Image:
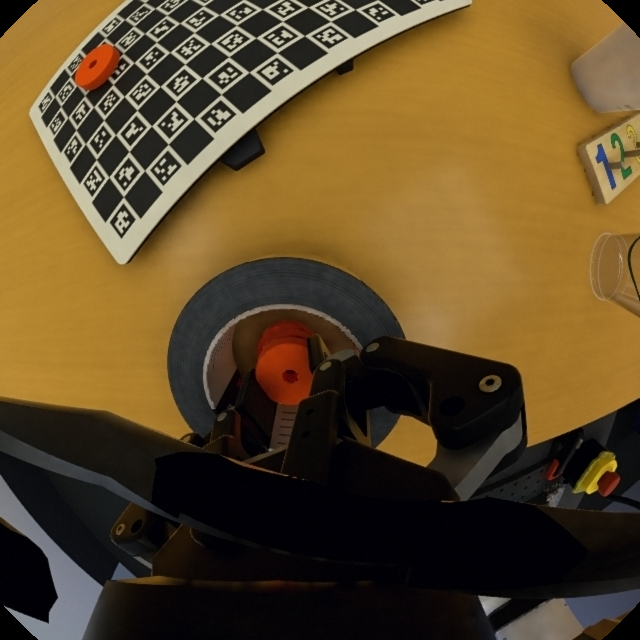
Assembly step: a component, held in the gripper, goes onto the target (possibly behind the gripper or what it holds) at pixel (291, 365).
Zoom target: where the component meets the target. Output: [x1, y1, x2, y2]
[210, 290, 340, 420]
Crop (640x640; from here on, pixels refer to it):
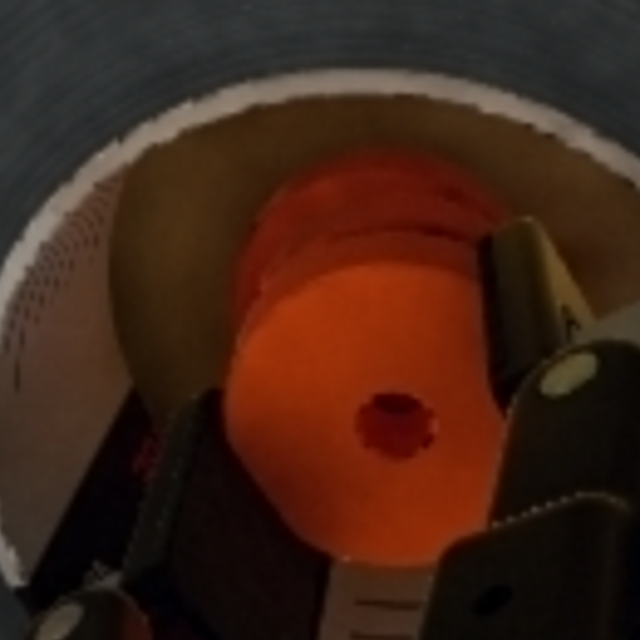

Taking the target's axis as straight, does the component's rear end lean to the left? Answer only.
No

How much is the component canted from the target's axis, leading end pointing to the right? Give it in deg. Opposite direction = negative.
-3

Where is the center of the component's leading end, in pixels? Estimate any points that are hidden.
[397, 382]

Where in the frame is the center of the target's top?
[398, 373]

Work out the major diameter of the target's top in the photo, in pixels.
323 px

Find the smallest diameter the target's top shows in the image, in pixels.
289 px

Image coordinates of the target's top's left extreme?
[238, 346]

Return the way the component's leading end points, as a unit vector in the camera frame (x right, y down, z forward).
[-0.08, -0.30, 0.95]

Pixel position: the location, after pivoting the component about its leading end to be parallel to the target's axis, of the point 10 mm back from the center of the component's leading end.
[390, 423]

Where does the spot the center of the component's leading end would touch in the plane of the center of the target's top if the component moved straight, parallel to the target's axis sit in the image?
[398, 372]
